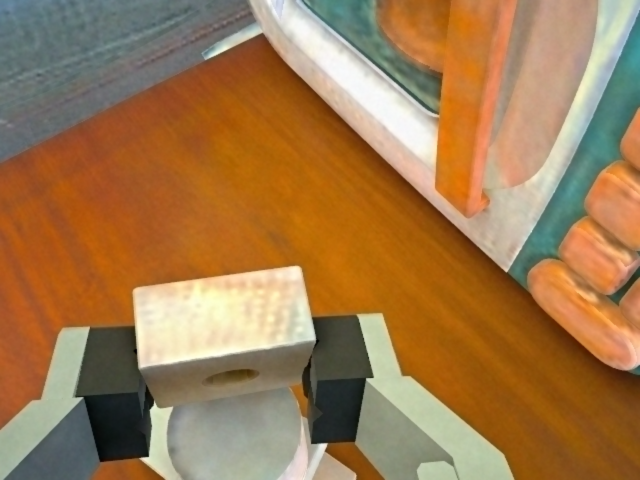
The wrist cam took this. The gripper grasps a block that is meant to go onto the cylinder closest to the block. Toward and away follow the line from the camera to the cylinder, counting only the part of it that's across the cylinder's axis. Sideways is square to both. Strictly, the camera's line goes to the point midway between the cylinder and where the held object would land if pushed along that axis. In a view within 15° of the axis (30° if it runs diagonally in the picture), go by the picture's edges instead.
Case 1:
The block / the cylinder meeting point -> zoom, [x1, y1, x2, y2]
[130, 160, 450, 480]
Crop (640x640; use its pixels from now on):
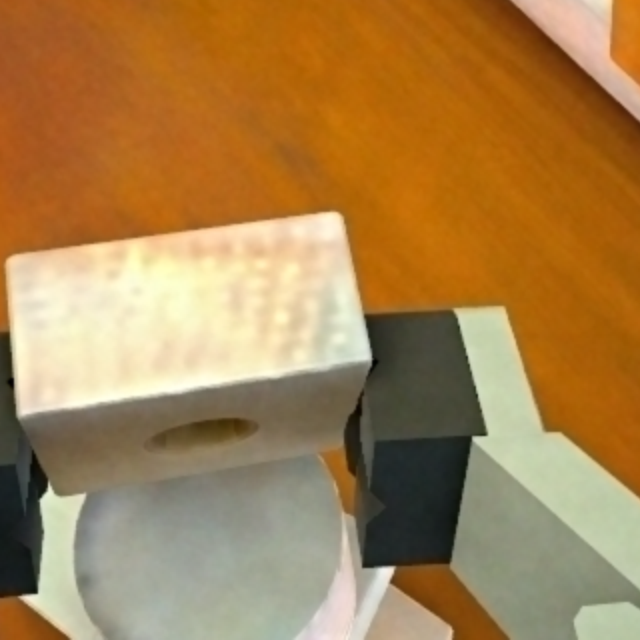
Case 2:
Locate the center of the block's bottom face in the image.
(193, 406)
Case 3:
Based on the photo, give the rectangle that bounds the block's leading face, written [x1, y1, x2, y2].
[43, 320, 343, 500]
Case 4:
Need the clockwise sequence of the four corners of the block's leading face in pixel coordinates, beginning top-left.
(43, 362), (318, 320), (343, 449), (55, 500)
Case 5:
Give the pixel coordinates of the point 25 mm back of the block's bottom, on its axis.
(189, 323)
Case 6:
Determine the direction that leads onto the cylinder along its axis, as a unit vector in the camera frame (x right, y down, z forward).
[0.02, 0.52, 0.85]
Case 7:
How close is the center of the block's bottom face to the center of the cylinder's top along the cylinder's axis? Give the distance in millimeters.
8.8 mm
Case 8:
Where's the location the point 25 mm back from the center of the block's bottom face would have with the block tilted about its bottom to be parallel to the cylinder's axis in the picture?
(149, 304)
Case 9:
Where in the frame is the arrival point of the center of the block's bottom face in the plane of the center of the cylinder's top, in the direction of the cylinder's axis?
(205, 434)
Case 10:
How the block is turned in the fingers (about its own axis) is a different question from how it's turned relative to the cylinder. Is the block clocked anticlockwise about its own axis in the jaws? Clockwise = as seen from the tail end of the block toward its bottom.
Yes
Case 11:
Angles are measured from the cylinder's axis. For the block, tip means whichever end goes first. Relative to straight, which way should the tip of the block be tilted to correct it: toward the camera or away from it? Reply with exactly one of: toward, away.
toward
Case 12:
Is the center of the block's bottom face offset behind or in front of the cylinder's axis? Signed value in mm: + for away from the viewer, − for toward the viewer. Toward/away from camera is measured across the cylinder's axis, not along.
10.2
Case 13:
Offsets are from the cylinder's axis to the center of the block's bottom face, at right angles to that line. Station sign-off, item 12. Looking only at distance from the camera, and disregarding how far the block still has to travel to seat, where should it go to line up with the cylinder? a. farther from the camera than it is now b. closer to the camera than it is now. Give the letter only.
b
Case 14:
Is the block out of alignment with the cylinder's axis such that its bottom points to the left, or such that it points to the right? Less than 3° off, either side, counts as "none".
Left
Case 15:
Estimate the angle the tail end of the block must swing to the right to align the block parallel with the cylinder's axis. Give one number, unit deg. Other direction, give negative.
-5
